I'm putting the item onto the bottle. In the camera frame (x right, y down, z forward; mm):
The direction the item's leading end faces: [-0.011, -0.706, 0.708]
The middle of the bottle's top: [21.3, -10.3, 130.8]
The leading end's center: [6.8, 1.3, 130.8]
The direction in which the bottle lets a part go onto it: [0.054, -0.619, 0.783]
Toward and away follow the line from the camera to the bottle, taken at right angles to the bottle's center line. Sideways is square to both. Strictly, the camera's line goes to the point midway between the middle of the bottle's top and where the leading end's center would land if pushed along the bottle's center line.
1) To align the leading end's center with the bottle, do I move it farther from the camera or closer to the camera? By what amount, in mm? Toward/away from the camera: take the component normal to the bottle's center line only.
Closer, 7.5 mm
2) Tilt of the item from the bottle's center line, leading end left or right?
Left
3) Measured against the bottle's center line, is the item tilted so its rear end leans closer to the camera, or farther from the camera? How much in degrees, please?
Farther, 7.0°
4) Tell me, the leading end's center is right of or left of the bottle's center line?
Left
